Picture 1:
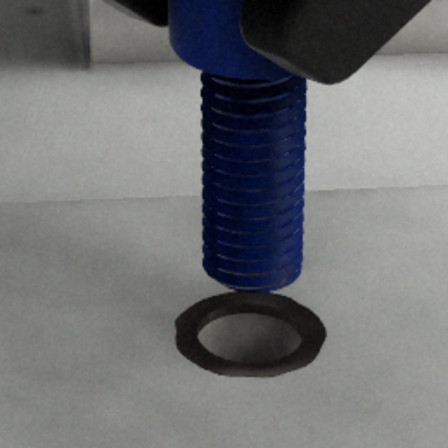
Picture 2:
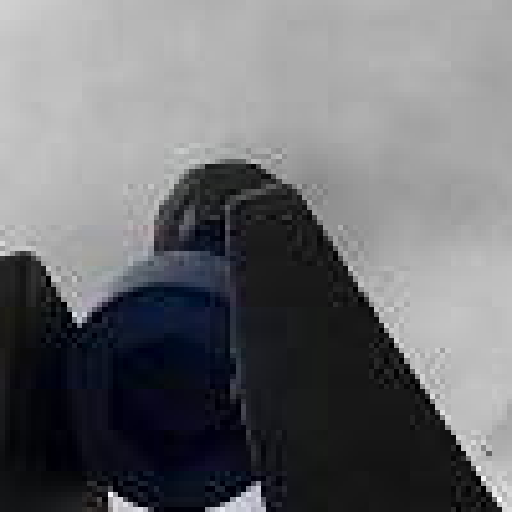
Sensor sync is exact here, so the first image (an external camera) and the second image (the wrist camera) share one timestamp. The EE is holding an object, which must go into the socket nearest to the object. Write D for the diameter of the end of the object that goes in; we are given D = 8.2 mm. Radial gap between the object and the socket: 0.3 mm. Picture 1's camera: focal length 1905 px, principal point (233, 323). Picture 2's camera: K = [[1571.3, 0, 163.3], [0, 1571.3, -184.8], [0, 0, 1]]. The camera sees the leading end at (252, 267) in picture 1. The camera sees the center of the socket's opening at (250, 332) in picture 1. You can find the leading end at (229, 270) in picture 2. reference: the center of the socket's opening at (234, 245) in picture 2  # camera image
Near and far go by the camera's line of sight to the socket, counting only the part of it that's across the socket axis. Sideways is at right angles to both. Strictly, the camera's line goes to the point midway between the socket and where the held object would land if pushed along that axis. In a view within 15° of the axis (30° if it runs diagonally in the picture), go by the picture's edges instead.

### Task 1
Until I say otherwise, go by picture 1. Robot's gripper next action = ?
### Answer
It's lined up and straight, so push it straight in.
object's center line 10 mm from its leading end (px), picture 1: (253, 160)
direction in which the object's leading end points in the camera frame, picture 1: [0.00, 0.82, 0.57]
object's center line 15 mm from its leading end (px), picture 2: (202, 330)
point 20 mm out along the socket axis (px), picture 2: (202, 329)
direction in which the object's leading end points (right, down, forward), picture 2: [0.15, 0.03, 0.99]
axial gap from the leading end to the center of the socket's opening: 6.2 mm
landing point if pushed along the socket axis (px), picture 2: (237, 247)
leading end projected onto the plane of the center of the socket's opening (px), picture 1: (250, 330)
